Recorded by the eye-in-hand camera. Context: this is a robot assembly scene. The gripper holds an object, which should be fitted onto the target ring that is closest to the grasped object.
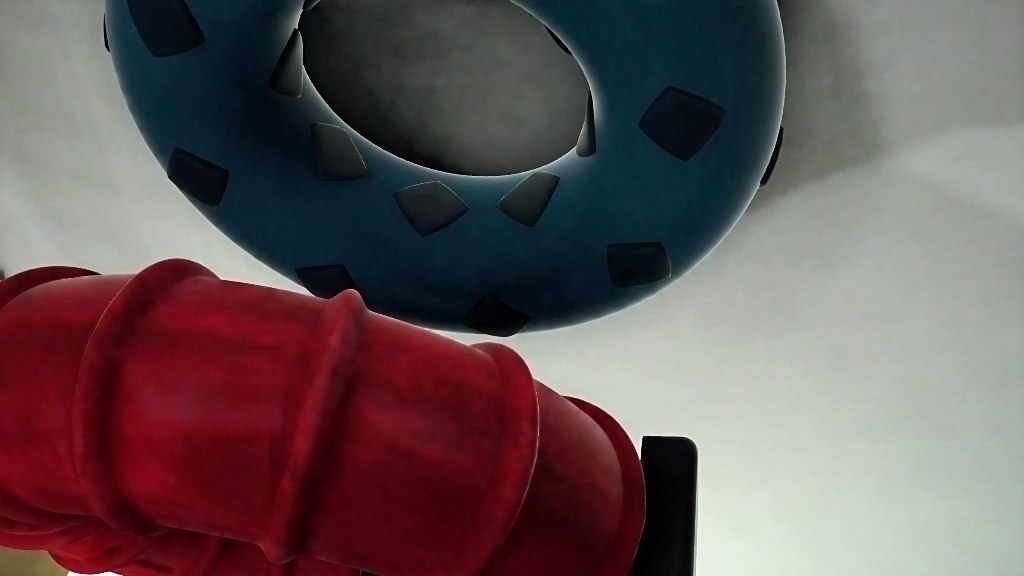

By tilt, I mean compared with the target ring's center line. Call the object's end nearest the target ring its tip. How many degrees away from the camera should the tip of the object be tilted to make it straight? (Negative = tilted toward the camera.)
14°
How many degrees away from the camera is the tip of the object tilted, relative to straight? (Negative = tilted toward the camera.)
-14°
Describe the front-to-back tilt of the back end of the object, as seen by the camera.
Leaning away from the camera
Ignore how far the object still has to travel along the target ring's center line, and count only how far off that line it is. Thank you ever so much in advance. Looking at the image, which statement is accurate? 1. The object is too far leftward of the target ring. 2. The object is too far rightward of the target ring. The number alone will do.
1
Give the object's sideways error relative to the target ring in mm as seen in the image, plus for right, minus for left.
-1 mm
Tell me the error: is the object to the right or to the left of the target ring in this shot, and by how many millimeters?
To the left, 1 millimeter
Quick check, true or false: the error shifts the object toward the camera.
False
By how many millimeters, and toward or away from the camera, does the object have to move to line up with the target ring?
26 mm toward the camera.
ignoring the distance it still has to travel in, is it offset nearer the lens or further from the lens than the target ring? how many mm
further from the lens, 26 mm
